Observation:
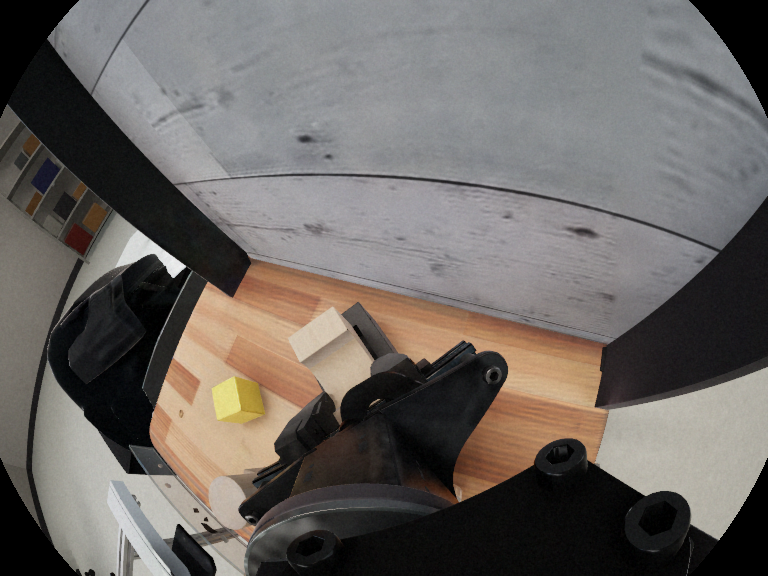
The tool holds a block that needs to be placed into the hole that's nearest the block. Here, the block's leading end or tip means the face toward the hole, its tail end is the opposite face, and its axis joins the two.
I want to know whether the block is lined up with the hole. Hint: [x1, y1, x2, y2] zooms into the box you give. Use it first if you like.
[260, 260, 450, 450]
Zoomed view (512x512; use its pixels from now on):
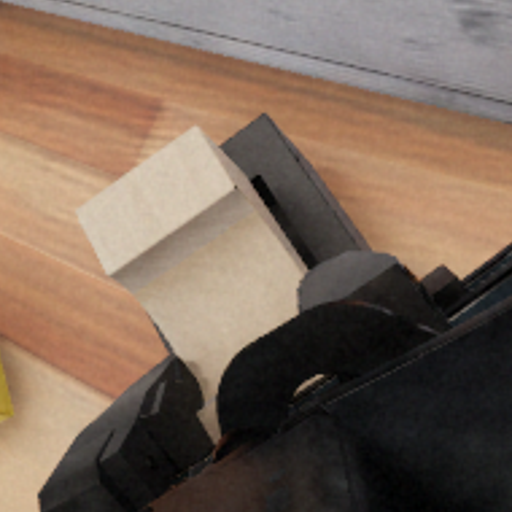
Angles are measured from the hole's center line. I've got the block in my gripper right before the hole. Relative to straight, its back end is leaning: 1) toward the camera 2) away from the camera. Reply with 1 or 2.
1
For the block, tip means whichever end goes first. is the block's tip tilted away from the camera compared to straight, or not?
yes
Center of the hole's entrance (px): (271, 329)
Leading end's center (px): (260, 323)
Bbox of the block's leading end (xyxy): [138, 172, 402, 484]
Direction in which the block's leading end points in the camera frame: [0.20, 0.42, 0.88]
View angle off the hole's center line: 21.7 degrees
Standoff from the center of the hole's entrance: 6 mm
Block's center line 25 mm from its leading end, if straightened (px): (209, 302)
